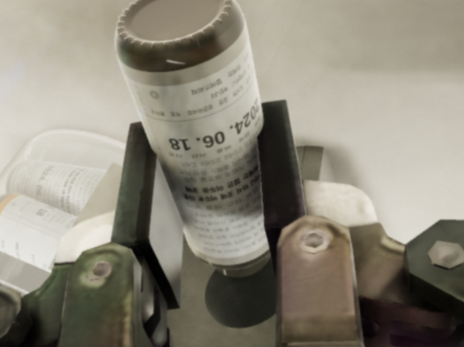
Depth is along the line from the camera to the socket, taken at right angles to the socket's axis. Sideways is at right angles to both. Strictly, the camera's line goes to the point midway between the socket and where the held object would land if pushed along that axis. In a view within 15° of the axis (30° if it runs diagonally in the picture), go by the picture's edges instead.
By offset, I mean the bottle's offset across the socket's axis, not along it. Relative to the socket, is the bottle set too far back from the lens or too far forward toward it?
Too far back from the lens, 1 mm.
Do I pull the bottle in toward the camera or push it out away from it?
Pull it in toward the camera, 1 mm.
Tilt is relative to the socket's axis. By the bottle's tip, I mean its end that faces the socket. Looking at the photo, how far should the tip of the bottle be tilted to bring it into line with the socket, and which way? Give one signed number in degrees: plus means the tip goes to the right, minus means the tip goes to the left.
10°
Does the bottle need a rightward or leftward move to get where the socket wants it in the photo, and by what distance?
Leftward, 3 mm
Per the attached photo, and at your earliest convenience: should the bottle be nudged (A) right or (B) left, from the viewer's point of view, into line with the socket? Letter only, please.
B
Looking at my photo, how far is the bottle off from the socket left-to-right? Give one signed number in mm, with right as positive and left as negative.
+3 mm
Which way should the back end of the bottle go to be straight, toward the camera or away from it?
Away from the camera, by 5°.
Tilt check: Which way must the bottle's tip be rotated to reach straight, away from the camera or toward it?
The tip must be rotated 5° toward the camera.
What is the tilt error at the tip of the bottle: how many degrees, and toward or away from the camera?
5° away from the camera
